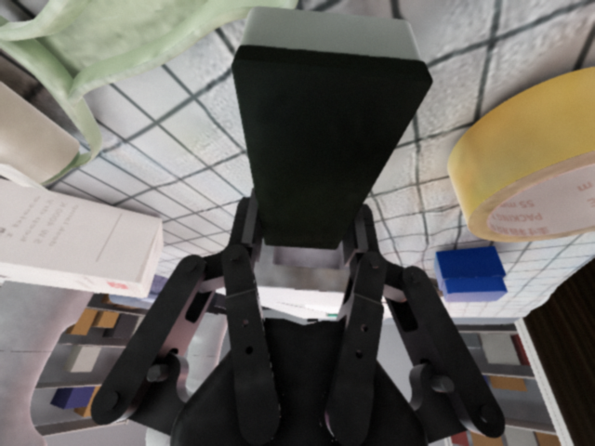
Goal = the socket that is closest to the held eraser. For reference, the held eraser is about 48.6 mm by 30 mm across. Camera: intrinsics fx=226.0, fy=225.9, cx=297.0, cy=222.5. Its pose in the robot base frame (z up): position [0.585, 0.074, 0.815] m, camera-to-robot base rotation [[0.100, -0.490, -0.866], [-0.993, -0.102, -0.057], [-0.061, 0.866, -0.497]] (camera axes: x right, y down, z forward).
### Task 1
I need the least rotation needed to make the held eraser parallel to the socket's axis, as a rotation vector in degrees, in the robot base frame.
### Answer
[0, 2, 0]
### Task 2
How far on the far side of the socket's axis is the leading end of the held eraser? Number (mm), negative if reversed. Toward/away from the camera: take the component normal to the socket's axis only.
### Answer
4.6
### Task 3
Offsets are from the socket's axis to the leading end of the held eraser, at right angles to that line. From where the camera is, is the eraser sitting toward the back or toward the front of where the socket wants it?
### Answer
back
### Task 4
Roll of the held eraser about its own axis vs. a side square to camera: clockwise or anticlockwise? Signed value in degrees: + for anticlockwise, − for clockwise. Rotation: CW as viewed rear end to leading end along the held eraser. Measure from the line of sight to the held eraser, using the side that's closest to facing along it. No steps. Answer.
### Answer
6
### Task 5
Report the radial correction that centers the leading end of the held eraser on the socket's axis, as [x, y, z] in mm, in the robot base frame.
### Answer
[0.4, -8.5, 5.9]
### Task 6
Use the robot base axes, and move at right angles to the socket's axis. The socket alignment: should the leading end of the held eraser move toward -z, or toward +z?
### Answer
+z
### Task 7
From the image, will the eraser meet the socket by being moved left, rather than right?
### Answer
No
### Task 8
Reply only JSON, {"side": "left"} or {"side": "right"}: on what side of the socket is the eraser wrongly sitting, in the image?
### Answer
{"side": "left"}
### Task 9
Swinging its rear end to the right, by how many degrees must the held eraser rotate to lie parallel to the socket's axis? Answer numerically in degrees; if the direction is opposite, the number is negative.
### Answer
0
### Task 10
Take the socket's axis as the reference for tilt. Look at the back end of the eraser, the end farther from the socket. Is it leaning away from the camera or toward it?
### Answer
Toward it
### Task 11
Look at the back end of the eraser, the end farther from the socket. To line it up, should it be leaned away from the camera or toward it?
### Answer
Away
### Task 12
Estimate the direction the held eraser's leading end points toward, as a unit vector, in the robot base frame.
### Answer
[-1.00, -0.04, -0.03]
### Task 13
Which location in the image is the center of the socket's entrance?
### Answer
(311, 243)
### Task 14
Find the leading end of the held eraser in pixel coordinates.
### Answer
(301, 228)
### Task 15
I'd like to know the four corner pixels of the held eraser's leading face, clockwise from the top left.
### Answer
(269, 207), (334, 212), (335, 250), (265, 246)
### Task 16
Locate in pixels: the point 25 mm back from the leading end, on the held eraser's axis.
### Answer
(304, 209)
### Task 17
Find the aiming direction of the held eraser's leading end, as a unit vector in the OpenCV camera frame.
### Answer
[-0.06, 0.47, 0.88]
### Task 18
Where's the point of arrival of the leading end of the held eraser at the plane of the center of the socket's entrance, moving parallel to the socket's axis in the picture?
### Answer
(300, 235)
